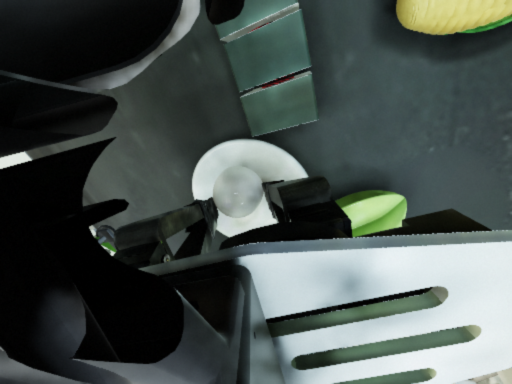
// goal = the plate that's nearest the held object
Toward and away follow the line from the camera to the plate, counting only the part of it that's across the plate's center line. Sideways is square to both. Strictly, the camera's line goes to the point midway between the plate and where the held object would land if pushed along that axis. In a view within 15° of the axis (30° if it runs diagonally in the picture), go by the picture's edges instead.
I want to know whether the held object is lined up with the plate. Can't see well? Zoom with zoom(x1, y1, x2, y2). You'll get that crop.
zoom(110, 30, 370, 290)
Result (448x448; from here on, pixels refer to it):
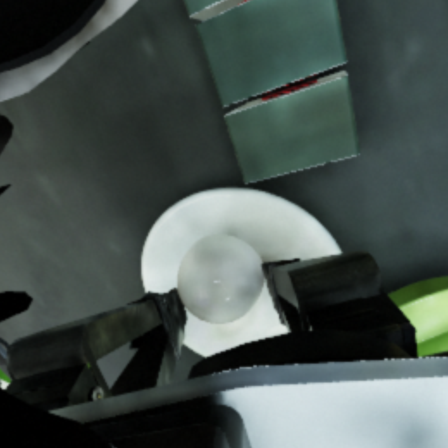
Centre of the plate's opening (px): (239, 293)
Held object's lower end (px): (224, 271)
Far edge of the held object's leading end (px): (210, 302)
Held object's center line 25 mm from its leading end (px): (209, 303)
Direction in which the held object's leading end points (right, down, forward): [0.16, -0.51, 0.84]
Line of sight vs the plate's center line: 36°
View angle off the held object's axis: 33°
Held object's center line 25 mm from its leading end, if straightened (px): (207, 303)
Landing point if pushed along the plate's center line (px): (224, 270)

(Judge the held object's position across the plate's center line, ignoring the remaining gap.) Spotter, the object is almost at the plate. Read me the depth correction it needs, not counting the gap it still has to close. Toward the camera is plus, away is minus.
-8.2 mm
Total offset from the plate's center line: 13.4 mm
